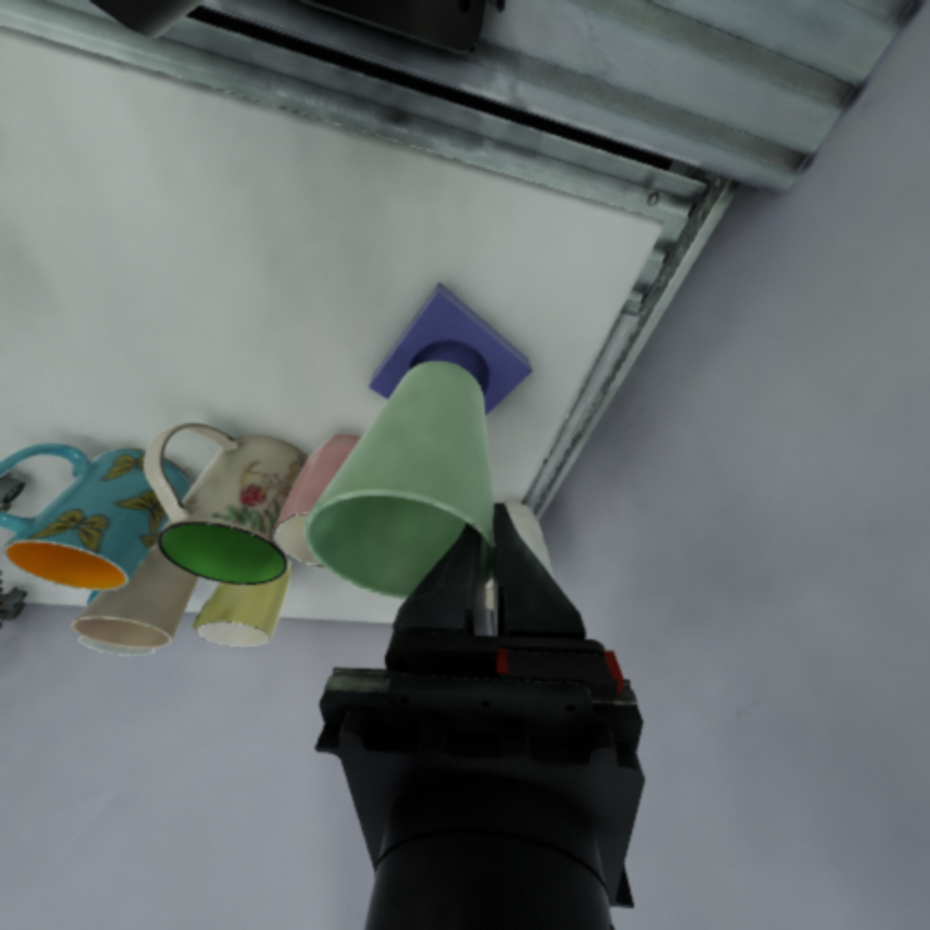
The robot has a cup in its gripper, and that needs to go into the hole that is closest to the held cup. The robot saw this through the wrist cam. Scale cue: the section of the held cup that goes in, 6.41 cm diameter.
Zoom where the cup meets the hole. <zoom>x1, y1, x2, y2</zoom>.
<zoom>250, 240, 670, 660</zoom>
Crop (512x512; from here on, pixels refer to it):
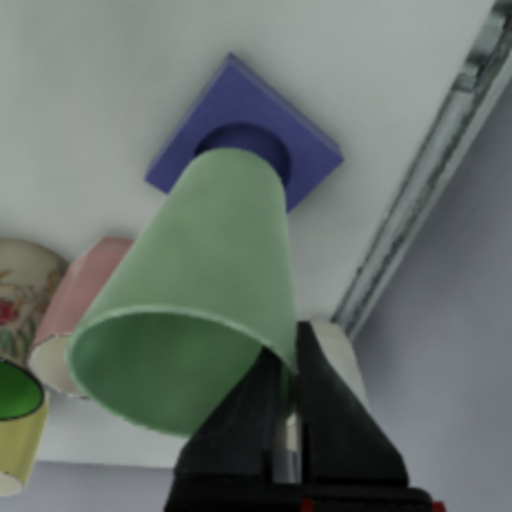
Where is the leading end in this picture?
(233, 193)
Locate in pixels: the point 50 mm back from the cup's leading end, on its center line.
(218, 248)
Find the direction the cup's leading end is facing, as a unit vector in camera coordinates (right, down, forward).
[0.10, -0.69, 0.72]
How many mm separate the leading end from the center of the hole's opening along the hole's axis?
Hard to tell at this size: probably 25 to 56 mm. A closer look would settle it.
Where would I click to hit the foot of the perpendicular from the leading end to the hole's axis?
(241, 209)
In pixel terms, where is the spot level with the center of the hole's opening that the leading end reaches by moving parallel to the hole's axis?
(234, 156)
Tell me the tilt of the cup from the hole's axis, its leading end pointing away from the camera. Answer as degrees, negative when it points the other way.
0
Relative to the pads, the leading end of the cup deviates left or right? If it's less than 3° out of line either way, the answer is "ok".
ok
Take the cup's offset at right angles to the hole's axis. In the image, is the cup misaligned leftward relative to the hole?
Yes
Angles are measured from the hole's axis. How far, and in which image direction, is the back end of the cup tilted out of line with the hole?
7° to the left
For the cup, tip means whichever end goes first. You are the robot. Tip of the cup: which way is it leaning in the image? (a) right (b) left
a
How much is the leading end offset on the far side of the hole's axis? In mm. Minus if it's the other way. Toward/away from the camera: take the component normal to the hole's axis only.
-10.7
